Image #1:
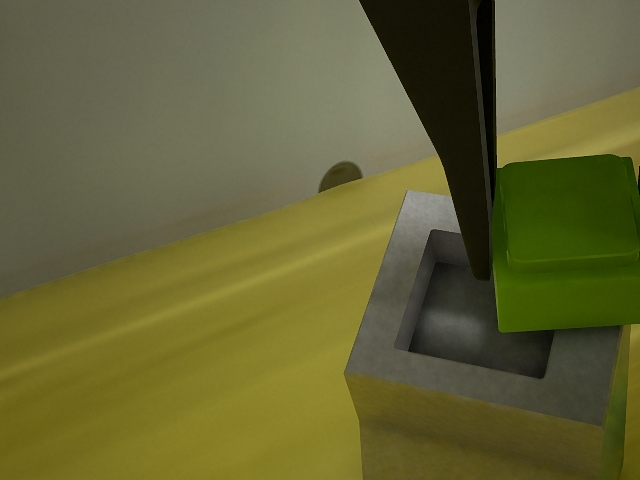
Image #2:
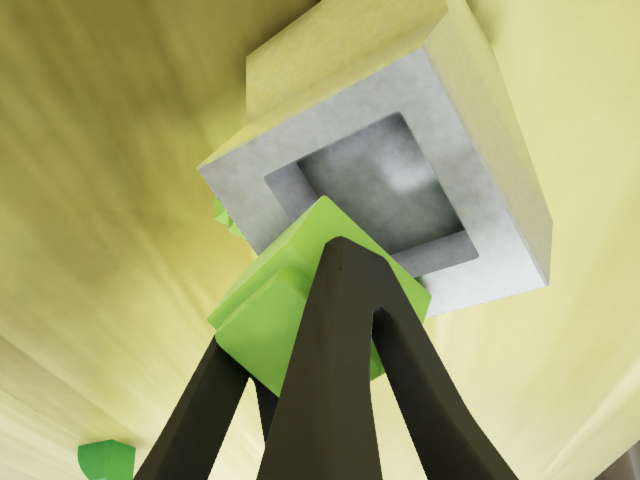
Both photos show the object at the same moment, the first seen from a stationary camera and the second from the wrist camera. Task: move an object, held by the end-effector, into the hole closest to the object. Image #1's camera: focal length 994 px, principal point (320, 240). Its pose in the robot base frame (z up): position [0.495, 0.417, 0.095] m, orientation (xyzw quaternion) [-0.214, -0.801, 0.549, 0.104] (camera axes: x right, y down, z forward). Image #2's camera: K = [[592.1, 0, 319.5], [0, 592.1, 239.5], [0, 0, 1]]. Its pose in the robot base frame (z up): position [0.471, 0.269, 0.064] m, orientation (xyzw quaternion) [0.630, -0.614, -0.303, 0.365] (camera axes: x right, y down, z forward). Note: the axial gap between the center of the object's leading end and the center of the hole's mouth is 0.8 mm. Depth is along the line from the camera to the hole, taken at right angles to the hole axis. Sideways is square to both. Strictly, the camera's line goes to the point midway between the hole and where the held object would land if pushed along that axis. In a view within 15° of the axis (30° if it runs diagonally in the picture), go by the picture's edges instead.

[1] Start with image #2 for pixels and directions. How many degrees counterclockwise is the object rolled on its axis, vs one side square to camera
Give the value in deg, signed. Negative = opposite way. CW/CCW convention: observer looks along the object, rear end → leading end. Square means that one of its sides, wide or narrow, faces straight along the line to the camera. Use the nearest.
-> -17

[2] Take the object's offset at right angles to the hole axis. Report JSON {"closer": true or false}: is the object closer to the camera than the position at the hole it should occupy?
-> {"closer": false}

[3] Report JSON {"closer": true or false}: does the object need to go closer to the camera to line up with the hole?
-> {"closer": true}

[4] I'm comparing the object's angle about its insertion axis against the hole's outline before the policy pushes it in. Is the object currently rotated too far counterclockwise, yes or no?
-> Yes.

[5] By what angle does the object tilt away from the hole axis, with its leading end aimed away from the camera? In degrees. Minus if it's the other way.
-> 0
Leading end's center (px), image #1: (563, 268)
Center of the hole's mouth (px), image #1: (484, 299)
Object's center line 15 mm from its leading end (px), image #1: (566, 230)
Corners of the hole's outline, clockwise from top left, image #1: (431, 228), (572, 252), (543, 379), (392, 348)
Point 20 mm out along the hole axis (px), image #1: (480, 250)
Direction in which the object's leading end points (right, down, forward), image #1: [0.17, 0.57, 0.80]
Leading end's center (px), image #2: (333, 282)
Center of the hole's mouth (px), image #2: (367, 215)
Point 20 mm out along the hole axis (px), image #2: (336, 270)
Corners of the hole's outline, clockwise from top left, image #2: (262, 176), (399, 109), (480, 257), (343, 299)
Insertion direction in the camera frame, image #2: [0.34, -0.52, 0.78]
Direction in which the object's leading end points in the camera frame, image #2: [0.34, -0.52, 0.78]
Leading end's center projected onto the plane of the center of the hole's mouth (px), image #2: (334, 280)
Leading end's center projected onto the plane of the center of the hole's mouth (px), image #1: (563, 270)

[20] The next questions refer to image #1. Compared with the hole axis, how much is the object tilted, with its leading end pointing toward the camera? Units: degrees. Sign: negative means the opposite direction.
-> 0
